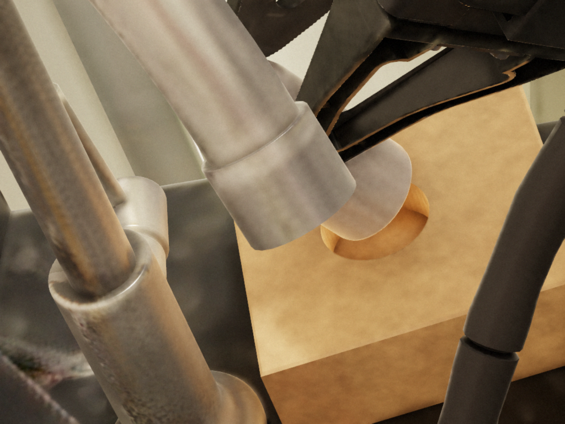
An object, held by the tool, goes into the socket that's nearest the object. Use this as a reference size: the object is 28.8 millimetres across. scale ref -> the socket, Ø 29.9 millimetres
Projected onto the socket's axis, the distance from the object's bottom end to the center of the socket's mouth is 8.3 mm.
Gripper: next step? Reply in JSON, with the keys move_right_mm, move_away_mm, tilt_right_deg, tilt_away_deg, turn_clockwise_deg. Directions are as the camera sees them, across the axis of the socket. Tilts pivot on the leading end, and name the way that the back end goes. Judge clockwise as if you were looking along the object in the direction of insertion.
{"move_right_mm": -2.1, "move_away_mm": -0.3, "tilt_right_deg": 29, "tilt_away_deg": 2, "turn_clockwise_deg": 0}
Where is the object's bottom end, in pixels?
(373, 193)
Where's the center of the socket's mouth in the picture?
(374, 218)
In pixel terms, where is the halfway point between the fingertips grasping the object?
(268, 111)
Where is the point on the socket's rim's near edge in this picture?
(388, 255)
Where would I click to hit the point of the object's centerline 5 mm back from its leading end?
(361, 185)
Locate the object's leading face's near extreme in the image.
(387, 228)
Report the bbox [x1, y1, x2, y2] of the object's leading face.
[334, 144, 414, 242]
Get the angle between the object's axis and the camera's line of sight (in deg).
52°
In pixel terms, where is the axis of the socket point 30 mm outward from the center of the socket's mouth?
(345, 138)
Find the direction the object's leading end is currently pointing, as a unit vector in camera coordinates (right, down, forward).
[0.69, 0.42, 0.58]
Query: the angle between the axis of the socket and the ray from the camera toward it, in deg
47°
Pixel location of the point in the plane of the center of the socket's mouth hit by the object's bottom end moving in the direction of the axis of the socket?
(381, 215)
